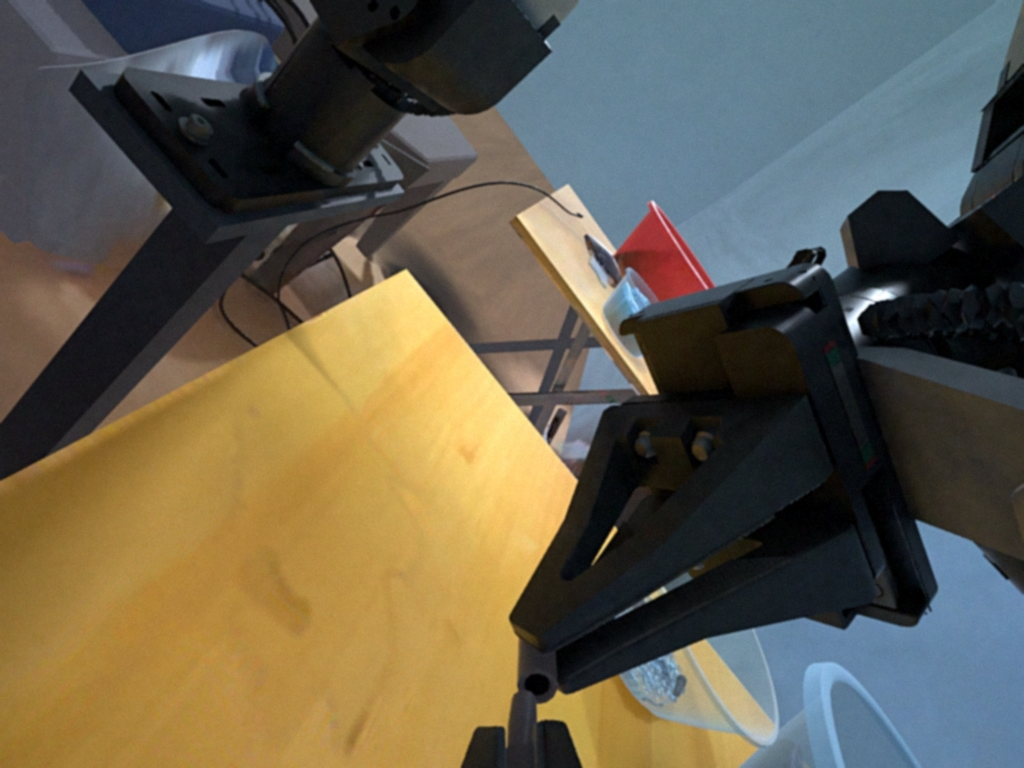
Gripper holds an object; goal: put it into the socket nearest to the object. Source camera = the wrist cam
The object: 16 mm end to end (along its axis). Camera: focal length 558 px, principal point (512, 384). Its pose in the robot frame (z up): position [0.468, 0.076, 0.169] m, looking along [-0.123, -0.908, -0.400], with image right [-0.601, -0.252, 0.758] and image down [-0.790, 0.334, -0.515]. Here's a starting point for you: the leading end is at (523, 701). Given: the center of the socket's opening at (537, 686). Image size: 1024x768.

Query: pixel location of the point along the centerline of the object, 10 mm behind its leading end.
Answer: (521, 747)
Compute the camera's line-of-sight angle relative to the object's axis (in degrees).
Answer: 41
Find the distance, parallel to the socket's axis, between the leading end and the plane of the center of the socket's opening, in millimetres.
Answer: 15 mm
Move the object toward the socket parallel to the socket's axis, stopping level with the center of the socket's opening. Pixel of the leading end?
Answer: (526, 648)
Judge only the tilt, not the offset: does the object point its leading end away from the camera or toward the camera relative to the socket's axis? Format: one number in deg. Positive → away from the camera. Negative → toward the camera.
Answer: 0
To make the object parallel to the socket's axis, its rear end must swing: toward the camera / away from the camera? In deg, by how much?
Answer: 0°
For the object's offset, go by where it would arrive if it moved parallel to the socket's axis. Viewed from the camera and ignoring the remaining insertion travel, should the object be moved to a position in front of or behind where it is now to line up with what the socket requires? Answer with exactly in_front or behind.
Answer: behind
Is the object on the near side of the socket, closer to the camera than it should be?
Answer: Yes
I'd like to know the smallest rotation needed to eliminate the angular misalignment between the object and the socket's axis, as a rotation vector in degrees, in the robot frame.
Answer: [1, 0, 0]
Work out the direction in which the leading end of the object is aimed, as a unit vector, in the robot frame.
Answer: [0.00, -0.97, -0.24]
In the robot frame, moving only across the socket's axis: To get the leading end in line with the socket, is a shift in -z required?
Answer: yes
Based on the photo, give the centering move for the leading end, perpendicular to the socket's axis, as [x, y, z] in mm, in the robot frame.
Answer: [-8.6, 0.9, -3.4]
